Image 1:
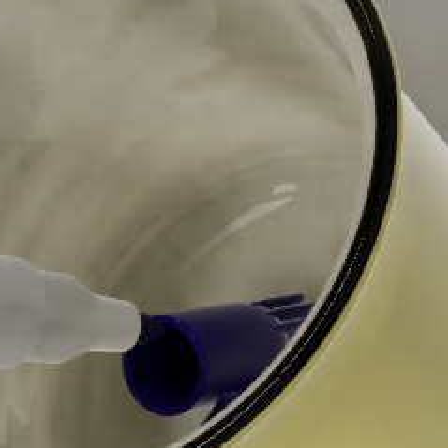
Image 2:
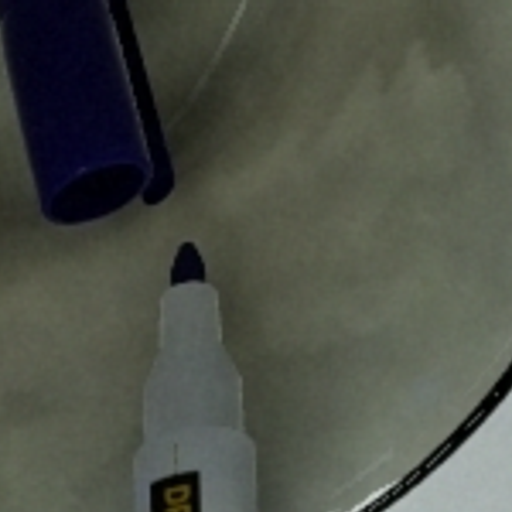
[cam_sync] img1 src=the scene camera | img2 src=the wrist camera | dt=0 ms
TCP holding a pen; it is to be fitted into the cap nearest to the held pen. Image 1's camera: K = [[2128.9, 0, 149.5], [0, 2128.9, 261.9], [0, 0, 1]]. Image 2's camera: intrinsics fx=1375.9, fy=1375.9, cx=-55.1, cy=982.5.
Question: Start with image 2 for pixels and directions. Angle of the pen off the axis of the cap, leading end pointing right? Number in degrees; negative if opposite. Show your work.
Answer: Leading end at (186, 243)
30 mm back along its center line: (194, 466)
If it were straight, that would be at (245, 471)
The difference has a component of 48.3 px left
At about 8.1 px/mm, that's 48.3 / 8.1 = 6.0 mm
Its back end leans asin(6.0 / 30) = 12° that way, so its leading end points right
=> +12
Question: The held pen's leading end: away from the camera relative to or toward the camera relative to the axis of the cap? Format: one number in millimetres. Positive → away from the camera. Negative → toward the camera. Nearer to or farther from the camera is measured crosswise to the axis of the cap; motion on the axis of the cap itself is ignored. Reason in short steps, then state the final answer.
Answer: Image 2: leading end at (186, 243), cap at (97, 193)
Image 1: leading end at (161, 331), cap at (162, 365)
Let g be the gap along the axis, d the offset away from image 2's camera, and s the offset to the right in image 2
s ≈ 9.5 mm
In image 2 it looks 9.2 mm out along the axis: 0.91 g + 0.41 d - 0.01 s = 9.2
In image 1 it looks -4.9 mm across the axis (down is positive): 0.98 d + 0.2 s = -4.9
Solving: g = 13.3 mm, d = -6.9 mm
=> -6.9
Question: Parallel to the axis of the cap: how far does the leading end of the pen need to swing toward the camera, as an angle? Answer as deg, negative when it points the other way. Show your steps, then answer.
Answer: If it were straight, the pen would be seen about 68° from end-on
It's seen about 57° from end-on
Its back end leans 68 - 57 = 11° toward the camera, so its leading end points away from the camera
=> +11
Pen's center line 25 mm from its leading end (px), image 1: (29, 314)
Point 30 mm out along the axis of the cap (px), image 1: (41, 393)
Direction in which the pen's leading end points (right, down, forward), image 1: [0.72, 0.11, 0.68]
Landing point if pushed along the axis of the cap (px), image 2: (160, 140)
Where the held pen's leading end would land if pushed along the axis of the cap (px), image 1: (212, 320)
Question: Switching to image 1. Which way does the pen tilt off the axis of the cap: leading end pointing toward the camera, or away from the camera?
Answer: Toward
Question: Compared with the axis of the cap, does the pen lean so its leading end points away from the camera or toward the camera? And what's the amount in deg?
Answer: Toward, 9°
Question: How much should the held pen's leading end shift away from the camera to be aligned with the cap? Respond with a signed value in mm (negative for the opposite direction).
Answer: +10.6
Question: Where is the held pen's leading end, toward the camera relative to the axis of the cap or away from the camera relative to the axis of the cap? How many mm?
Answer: Toward, 10.6 mm
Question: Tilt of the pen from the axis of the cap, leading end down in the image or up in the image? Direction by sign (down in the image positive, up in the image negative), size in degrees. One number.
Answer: +13
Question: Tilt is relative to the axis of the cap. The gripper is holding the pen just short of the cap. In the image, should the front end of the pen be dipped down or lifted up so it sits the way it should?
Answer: up
